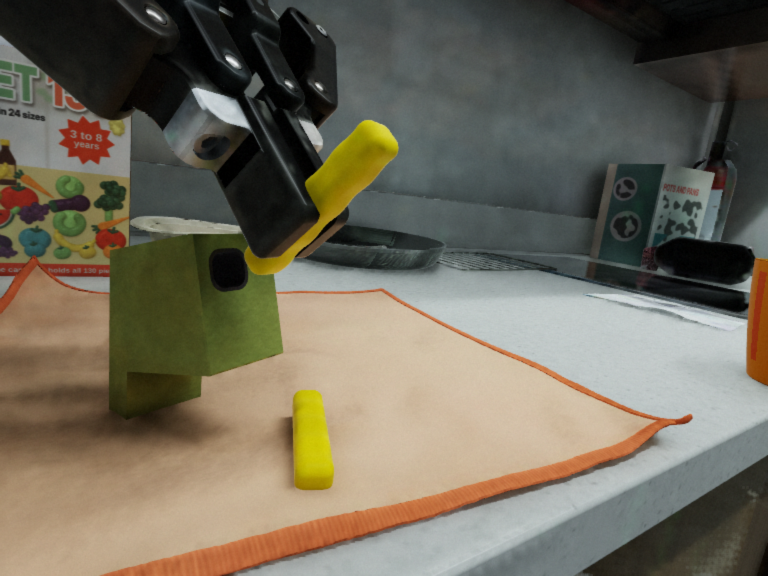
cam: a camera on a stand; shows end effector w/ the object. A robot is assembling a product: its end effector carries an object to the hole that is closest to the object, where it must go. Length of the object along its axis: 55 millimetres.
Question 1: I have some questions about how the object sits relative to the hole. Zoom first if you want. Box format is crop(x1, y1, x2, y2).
crop(160, 160, 350, 350)
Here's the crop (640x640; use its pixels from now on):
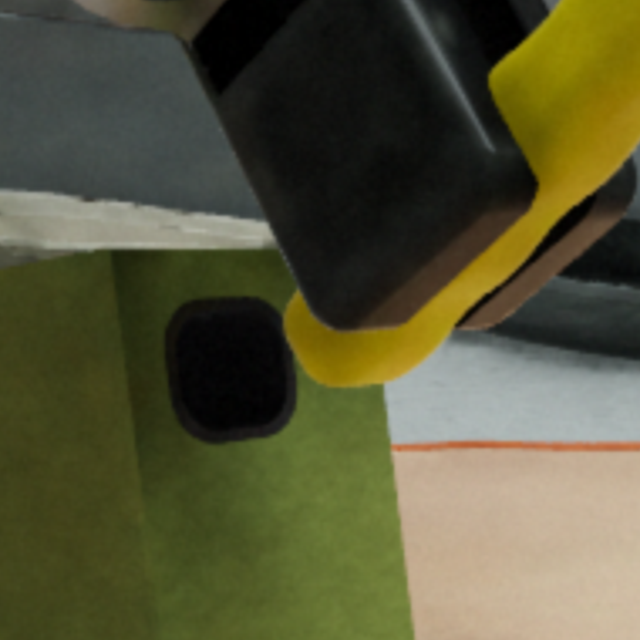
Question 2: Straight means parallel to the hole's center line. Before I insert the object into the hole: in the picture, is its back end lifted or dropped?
Lifted
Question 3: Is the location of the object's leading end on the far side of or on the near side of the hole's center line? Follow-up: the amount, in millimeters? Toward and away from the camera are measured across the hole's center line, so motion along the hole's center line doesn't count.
0.2 mm to the near side
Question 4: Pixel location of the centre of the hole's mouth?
(233, 369)
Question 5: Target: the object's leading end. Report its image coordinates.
(329, 358)
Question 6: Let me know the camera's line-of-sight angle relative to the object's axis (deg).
52
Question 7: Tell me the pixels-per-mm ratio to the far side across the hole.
8.9
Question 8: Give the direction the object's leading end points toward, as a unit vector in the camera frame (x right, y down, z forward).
[-0.68, 0.56, 0.47]
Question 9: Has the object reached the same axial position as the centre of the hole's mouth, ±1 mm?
no
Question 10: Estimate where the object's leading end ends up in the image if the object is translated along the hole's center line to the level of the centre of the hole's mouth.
(232, 370)
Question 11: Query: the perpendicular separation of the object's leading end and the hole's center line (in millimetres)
0.2
